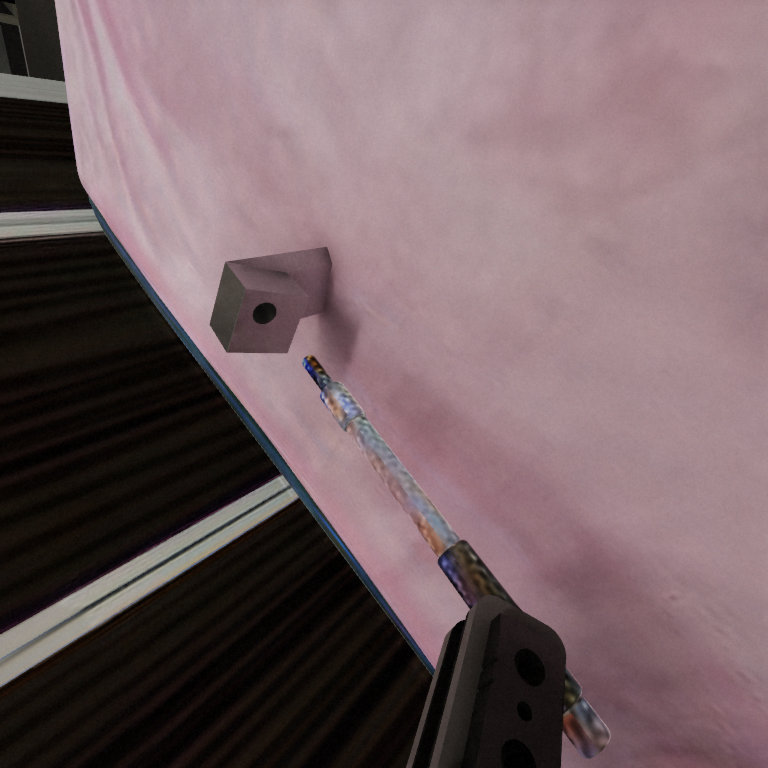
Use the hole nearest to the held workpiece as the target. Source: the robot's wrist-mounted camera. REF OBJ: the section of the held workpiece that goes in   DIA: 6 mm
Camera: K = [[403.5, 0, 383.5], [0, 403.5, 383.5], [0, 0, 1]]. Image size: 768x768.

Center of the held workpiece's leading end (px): [307, 359]
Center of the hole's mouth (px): [264, 313]
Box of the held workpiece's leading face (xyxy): [301, 353, 314, 365]
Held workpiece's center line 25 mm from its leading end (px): [338, 400]
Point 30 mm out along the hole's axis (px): [294, 352]
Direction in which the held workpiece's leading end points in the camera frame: [-0.56, -0.64, 0.53]
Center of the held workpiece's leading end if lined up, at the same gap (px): [299, 358]
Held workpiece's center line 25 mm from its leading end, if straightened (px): [338, 399]
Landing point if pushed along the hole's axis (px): [272, 315]
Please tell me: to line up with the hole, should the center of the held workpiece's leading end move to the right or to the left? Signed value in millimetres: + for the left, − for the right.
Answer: 2.4
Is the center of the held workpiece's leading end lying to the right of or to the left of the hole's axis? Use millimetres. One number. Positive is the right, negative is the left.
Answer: 2.4
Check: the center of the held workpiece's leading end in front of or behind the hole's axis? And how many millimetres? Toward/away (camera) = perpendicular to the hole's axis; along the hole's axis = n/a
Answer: 3.3 mm behind
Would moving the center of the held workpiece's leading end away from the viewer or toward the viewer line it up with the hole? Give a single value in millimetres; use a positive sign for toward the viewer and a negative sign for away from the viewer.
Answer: 3.3
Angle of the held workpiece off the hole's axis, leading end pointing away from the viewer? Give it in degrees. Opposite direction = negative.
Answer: -1
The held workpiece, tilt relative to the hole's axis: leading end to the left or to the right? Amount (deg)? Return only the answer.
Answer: 1 degree right
